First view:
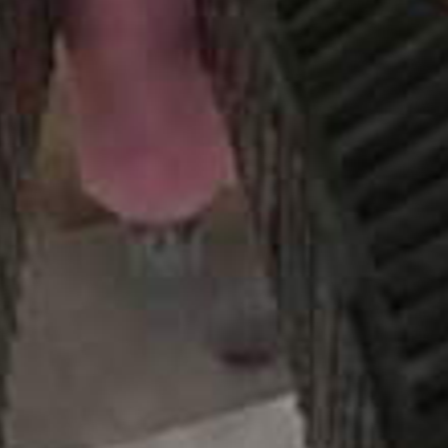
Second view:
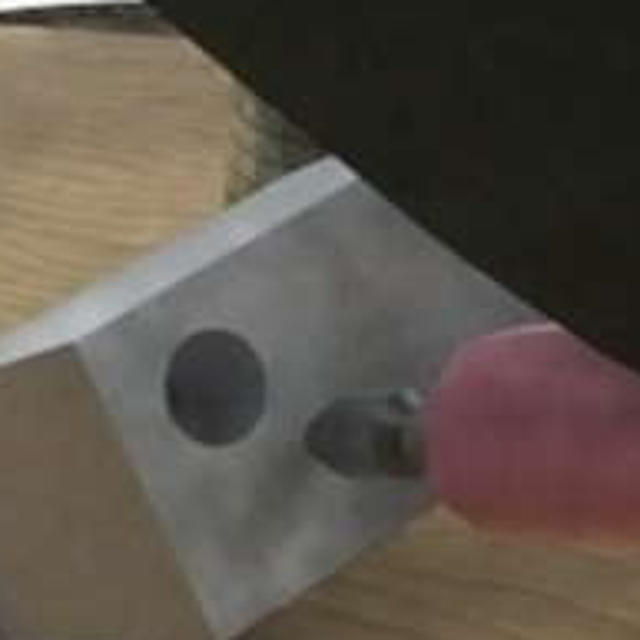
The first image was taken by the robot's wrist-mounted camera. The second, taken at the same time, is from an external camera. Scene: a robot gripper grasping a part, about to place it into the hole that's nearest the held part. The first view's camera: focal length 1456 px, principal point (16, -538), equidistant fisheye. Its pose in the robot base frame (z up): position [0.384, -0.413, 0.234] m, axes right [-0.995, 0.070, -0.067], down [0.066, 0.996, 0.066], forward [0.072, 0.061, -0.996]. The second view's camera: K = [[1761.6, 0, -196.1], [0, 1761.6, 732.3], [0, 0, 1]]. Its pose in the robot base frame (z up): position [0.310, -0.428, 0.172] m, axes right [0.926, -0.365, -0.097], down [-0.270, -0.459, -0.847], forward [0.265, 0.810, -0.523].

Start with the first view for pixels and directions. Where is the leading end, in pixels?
(169, 284)
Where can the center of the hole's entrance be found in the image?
(247, 330)
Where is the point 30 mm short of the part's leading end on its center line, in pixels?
(147, 71)
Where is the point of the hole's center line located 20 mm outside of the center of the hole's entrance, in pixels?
(248, 219)
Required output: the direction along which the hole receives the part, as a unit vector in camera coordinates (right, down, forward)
[0.12, 0.88, 0.47]
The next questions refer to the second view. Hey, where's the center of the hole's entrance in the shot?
(216, 388)
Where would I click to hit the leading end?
(320, 436)
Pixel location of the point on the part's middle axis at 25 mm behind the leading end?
(588, 430)
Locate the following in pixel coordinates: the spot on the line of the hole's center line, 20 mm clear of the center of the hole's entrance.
(397, 345)
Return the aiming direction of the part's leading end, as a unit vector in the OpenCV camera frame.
[-0.35, -0.14, 0.93]
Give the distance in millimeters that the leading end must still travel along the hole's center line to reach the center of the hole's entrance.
1.1 mm
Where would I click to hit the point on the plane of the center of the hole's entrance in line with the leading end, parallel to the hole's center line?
(311, 438)
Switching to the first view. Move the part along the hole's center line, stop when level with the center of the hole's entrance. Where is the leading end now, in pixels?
(169, 289)
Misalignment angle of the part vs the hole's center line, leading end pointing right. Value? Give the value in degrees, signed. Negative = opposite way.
1
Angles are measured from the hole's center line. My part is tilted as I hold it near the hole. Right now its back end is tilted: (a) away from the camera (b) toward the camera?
a
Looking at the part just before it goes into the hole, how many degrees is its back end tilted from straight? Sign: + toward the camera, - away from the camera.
-5°
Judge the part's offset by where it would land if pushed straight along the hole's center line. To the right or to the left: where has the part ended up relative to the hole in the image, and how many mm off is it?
To the left, 6.9 mm
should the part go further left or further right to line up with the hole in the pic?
further right
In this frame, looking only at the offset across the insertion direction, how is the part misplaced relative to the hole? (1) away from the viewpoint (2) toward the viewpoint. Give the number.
1
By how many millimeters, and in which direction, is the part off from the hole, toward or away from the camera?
5.0 mm away from the camera
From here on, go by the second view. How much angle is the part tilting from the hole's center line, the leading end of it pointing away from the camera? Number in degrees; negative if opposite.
-1
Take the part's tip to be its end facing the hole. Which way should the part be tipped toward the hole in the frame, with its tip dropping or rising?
dropping
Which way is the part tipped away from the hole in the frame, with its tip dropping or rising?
rising
